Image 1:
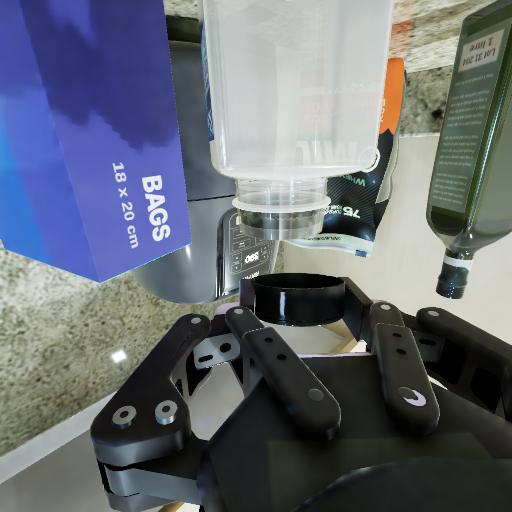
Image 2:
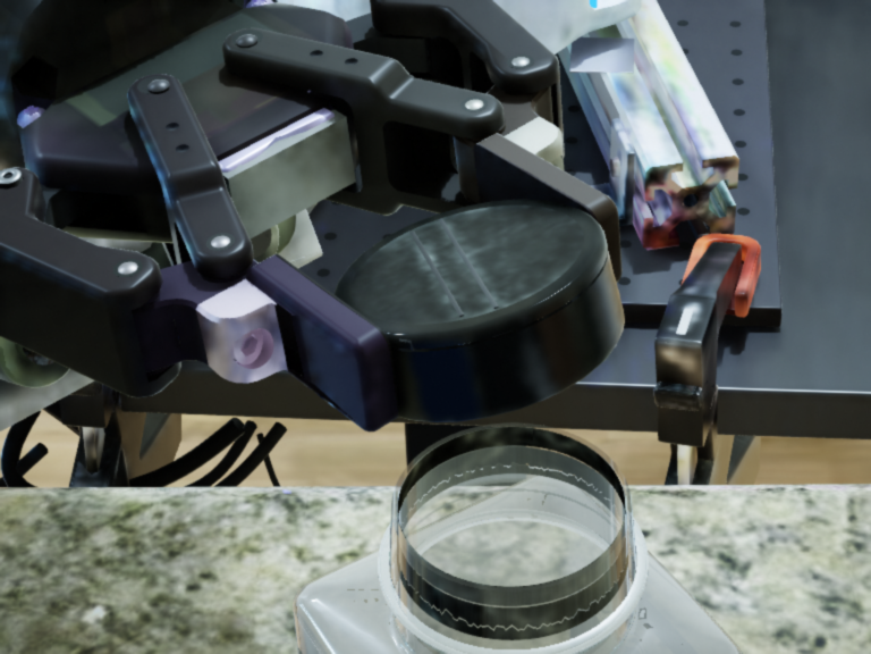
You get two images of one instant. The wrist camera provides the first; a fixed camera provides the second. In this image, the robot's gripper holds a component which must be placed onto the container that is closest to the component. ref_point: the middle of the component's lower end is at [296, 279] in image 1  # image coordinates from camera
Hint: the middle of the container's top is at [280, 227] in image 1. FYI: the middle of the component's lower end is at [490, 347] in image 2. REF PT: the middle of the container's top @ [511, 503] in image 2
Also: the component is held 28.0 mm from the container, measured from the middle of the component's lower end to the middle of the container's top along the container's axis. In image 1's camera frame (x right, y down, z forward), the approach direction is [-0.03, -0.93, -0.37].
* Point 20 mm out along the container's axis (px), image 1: [280, 258]
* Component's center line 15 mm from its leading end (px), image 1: [296, 304]
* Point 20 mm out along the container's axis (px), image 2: [509, 429]
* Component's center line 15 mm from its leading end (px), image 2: [472, 282]
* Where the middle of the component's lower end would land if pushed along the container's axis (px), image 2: [493, 451]
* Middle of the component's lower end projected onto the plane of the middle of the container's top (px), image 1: [297, 234]
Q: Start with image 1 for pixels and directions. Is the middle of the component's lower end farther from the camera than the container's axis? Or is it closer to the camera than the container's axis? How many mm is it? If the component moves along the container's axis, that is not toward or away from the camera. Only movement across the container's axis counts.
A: Closer, 12.6 mm
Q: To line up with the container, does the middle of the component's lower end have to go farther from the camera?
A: Yes
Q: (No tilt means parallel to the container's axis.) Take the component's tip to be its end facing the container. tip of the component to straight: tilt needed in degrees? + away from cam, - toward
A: -17°
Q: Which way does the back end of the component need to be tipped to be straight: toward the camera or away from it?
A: The back end needs to be tipped away from the camera.
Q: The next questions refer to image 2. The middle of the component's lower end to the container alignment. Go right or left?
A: Right
